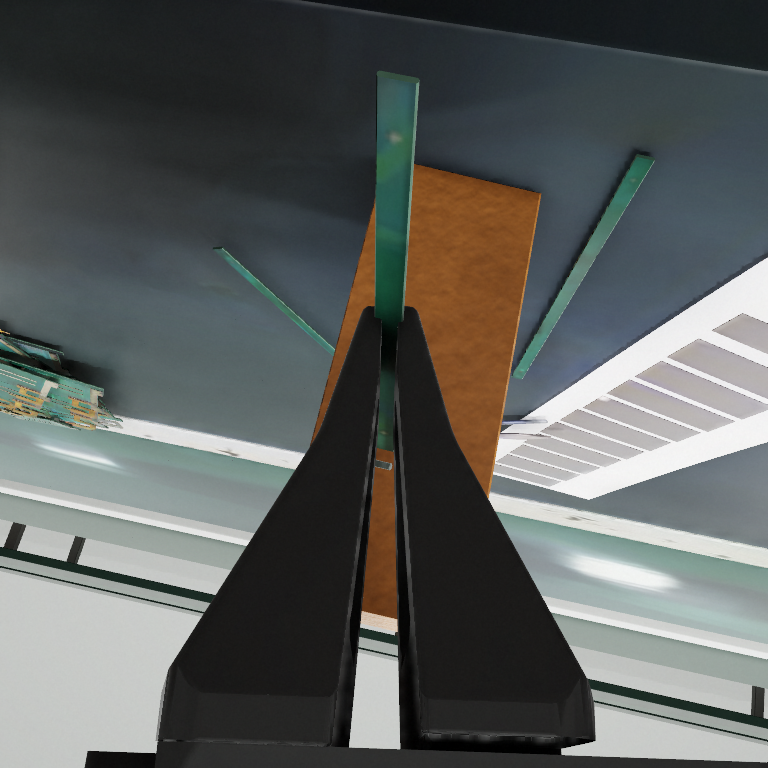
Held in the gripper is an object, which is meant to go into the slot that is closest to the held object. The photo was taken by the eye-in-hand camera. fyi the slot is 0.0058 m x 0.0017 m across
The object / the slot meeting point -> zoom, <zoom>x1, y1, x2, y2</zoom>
<zoom>340, 390, 440, 490</zoom>
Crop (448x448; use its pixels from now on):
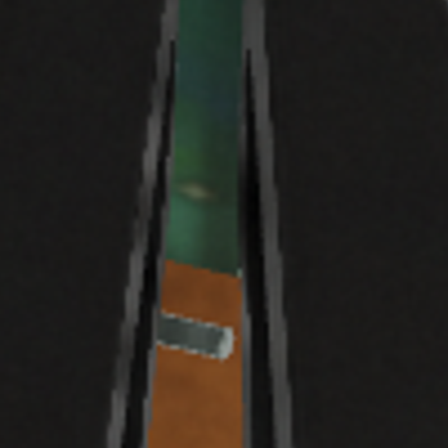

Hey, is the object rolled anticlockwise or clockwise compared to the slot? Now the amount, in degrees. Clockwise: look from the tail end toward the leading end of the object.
3° clockwise

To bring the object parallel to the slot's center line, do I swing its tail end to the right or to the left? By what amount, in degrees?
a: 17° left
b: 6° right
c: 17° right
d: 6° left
b

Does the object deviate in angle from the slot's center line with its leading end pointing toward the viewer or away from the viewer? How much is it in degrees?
7° toward

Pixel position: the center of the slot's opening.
(177, 332)

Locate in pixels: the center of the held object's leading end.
(198, 258)

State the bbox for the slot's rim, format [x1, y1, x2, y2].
[125, 307, 229, 357]

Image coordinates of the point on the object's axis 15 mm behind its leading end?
(202, 137)

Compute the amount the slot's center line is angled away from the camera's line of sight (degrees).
15

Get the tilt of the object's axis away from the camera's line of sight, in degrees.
24

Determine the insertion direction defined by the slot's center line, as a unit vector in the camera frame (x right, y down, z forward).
[-0.08, 0.34, 0.94]

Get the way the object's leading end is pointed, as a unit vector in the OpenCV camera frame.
[-0.01, 0.47, 0.88]

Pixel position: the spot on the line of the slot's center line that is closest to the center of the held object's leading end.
(200, 257)

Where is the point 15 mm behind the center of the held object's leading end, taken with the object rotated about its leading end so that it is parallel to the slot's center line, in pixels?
(222, 177)

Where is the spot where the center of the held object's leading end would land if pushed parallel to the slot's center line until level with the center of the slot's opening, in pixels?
(175, 333)
